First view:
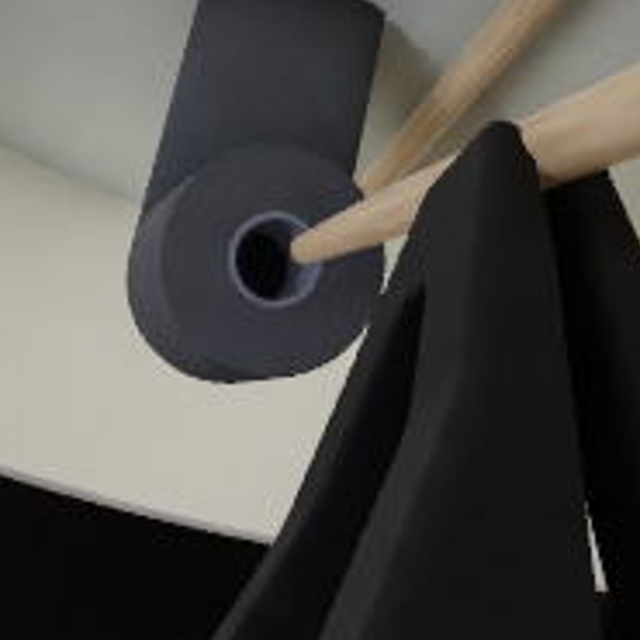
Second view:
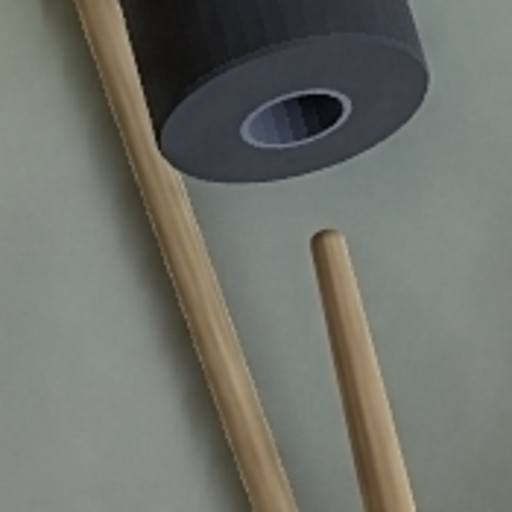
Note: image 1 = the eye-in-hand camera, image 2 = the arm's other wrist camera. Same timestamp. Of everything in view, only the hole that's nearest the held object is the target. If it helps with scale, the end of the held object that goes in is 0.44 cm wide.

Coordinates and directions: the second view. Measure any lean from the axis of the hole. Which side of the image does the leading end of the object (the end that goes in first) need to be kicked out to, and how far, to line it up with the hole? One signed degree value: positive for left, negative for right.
3°

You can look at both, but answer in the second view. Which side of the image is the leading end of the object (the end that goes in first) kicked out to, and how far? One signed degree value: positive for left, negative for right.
-3°

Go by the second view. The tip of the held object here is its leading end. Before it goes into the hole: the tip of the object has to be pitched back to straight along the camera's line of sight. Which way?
Away from the lens
